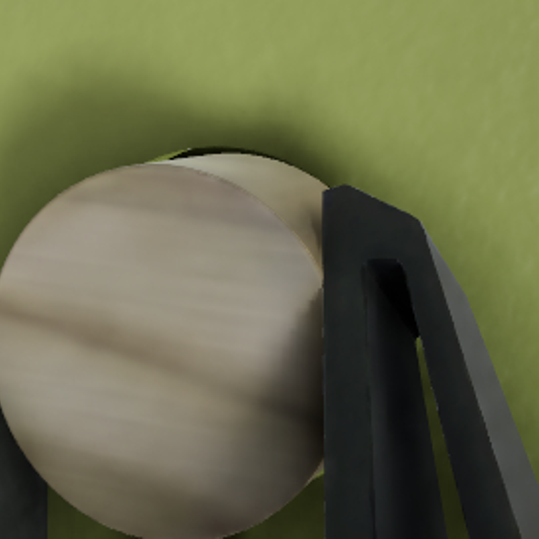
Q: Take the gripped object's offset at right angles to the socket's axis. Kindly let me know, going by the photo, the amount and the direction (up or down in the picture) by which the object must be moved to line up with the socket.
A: Down, 3 mm
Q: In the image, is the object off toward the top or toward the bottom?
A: Top
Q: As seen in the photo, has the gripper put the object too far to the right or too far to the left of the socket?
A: It has put it too far to the right.
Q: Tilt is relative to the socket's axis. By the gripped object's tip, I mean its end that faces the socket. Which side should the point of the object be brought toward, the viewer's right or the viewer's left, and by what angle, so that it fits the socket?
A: The viewer's left, 5°
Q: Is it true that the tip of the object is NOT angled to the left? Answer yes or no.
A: yes
